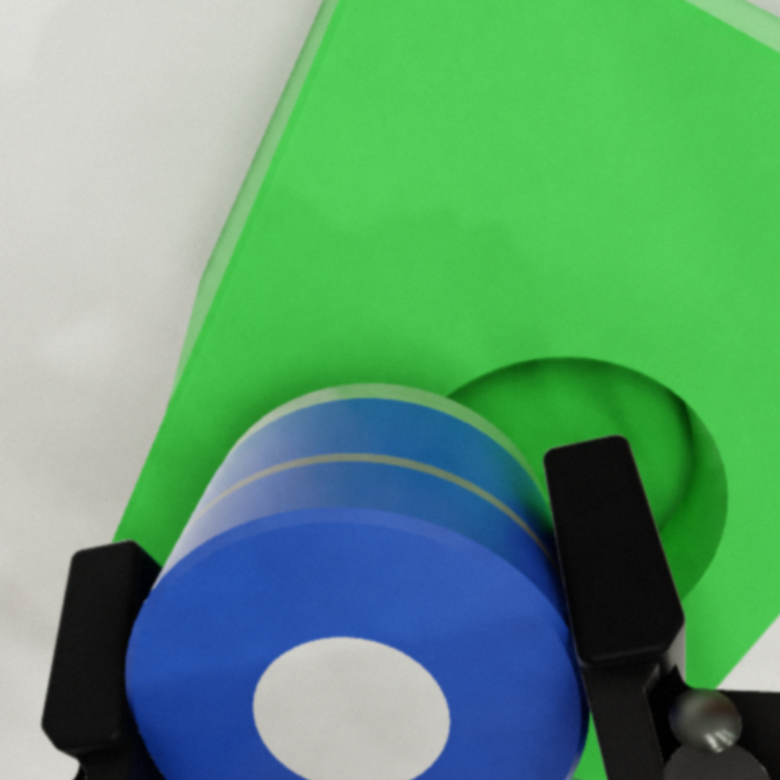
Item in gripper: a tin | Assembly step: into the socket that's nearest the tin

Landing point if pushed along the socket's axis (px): (385,465)
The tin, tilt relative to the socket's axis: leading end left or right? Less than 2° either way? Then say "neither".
neither
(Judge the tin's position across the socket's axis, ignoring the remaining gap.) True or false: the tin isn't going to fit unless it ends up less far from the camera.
False
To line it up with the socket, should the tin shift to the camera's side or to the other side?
the other side
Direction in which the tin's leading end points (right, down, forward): [0.11, -0.42, 0.90]
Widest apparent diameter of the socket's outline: 343 px
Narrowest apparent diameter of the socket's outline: 293 px
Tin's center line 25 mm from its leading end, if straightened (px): (358,698)
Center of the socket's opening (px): (553,516)
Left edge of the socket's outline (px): (386,527)
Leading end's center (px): (376,543)
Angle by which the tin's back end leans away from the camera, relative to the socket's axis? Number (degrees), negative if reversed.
1
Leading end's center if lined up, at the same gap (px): (575,603)
